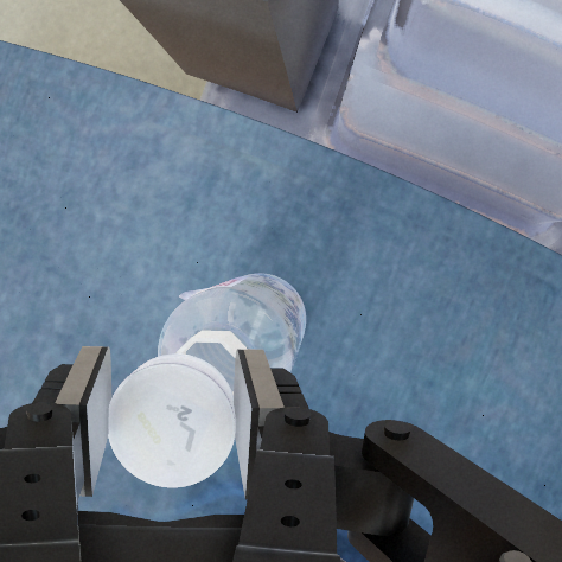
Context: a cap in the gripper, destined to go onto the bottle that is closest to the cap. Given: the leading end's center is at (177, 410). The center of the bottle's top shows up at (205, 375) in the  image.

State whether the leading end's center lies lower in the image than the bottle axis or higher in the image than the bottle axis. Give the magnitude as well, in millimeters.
2.7 mm lower
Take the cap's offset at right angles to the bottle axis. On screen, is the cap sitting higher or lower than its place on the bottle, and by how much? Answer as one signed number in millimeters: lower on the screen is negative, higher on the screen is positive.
-2.7 mm
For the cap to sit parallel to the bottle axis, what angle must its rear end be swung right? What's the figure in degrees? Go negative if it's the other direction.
-9
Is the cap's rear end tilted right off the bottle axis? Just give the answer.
yes
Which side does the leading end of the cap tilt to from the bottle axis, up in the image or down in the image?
down
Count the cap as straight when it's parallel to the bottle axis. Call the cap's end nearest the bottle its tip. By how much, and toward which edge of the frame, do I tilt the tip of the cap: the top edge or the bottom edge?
4° toward the top edge
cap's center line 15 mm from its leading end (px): (172, 421)
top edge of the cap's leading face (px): (177, 353)
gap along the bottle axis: 36.9 mm
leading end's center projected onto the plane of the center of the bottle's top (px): (203, 382)
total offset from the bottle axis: 2.8 mm
